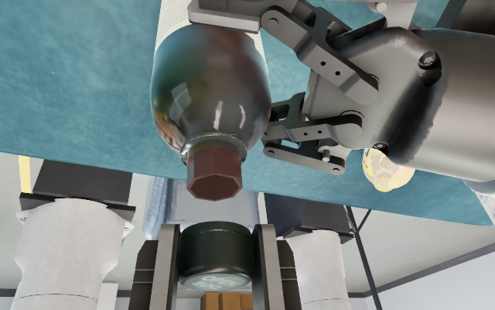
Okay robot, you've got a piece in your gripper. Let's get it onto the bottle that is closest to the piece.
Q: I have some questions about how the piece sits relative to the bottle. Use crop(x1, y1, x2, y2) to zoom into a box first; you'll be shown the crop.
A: crop(150, 140, 310, 300)
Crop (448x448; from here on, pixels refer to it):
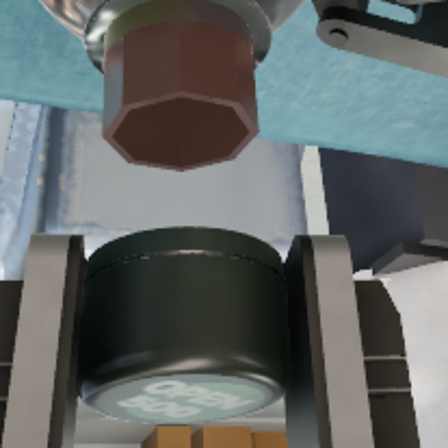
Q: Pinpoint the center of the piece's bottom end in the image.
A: [184, 268]
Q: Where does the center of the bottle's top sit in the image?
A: [181, 134]
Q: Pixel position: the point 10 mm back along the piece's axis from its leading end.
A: [184, 335]
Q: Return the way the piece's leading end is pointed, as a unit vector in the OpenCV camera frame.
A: [-0.06, -0.80, 0.60]
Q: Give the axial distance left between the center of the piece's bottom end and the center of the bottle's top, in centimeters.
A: 1.98
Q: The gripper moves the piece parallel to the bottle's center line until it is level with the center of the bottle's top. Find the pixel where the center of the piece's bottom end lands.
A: [182, 151]
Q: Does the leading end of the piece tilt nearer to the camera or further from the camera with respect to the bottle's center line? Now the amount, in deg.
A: 0°
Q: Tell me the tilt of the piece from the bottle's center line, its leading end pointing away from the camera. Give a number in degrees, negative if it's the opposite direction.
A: 0
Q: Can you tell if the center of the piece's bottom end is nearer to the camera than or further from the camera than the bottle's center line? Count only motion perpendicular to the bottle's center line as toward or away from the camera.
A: further
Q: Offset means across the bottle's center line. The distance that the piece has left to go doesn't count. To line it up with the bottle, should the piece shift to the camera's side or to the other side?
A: the camera's side
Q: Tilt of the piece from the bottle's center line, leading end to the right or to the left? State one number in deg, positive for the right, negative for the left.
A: 1
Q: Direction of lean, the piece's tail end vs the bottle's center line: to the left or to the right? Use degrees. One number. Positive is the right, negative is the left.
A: -1
